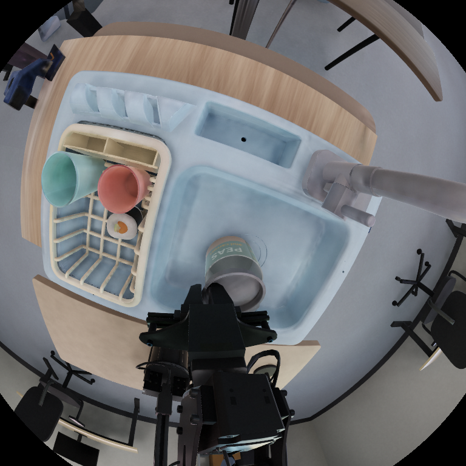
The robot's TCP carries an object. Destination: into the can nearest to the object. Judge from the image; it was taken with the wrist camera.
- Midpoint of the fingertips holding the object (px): (205, 294)
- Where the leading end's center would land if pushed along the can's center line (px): (232, 285)

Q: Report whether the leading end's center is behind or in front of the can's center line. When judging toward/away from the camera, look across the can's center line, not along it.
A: Behind
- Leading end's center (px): (232, 289)
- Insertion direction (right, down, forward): [-0.10, -0.33, 0.94]
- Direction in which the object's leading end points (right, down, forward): [-0.13, -0.51, 0.85]
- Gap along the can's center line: 6.7 mm
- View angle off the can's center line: 34°
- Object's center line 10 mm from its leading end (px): (233, 296)
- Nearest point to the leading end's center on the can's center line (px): (235, 284)

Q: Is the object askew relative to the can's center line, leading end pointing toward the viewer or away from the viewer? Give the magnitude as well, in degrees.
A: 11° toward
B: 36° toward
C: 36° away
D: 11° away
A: A

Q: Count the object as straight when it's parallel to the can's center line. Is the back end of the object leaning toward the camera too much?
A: No
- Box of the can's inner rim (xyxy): [205, 255, 261, 302]
